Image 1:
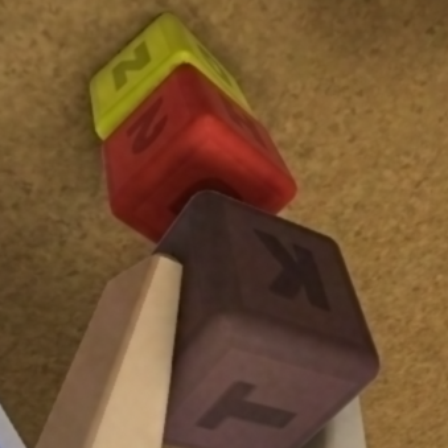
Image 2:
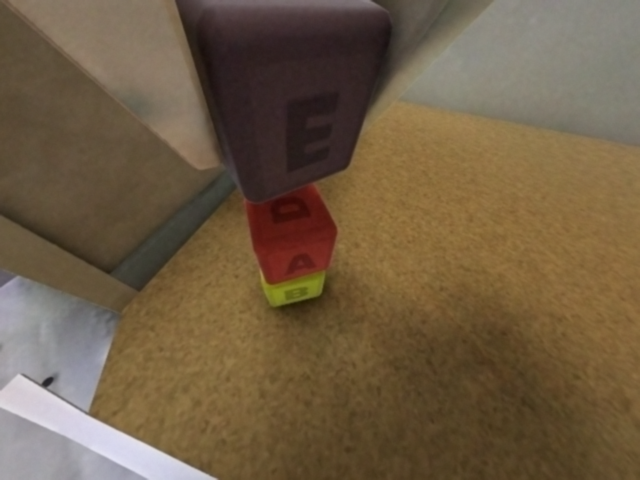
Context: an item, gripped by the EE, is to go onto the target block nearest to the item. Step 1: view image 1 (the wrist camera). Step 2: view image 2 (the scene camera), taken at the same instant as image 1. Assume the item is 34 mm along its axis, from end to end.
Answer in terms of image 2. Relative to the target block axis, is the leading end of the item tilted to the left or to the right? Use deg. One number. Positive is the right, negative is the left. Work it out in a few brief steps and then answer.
Leading end at (278, 154)
30 mm back along its center line: (270, 15)
If it were straight, that would be at (262, 9)
The difference has a component of 7.2 px to the right
At about 5.39 px/mm, that's 7.2 / 5.39 = 1.3 mm
Its back end leans asin(1.3 / 30) = 2° that way, so its leading end points to the left
Answer: -2
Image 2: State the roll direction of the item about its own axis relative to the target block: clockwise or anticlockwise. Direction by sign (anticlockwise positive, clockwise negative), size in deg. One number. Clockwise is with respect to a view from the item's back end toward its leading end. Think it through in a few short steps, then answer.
Across its leading end, its midline runs from (227, 170) to (320, 141)
Matched to the target block, that would run from (223, 160) to (326, 149)
So it's rolled about 15° anticlockwise
Answer: 15
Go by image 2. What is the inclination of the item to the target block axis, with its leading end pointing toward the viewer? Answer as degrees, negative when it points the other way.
-7
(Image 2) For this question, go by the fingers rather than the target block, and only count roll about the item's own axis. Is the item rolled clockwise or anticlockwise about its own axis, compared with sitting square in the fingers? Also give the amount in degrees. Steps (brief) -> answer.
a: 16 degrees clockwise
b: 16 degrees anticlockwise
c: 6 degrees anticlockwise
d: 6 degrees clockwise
Across its leading end, its midline runs from (227, 170) to (320, 141)
Square in the fingers, that would run from (225, 166) to (323, 144)
So it's rolled about 6° anticlockwise
Answer: c
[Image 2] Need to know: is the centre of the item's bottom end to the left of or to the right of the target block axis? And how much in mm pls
1.6 mm left
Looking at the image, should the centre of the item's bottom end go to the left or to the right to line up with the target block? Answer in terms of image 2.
Right
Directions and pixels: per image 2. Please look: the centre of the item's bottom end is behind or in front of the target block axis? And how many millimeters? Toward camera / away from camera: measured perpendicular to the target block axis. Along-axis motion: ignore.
0.3 mm behind
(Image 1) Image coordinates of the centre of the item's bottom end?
(227, 264)
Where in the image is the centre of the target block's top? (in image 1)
(208, 205)
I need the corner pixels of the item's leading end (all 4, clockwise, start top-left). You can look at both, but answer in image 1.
(199, 180), (337, 235), (250, 332), (119, 292)
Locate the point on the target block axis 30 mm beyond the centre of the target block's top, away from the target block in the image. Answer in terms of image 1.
(237, 288)
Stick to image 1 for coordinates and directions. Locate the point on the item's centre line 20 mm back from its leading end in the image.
(242, 341)
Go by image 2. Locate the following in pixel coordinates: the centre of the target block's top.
(288, 208)
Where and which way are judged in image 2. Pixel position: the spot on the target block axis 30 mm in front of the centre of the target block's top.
(282, 135)
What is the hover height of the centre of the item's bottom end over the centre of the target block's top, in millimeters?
23.9
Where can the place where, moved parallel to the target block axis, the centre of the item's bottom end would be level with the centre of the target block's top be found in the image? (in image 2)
(284, 208)
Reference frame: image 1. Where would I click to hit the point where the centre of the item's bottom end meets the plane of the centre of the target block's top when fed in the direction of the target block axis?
(205, 200)
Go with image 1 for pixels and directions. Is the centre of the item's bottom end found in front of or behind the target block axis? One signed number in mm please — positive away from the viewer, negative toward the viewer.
-1.6
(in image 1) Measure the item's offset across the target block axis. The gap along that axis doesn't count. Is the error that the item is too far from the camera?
No
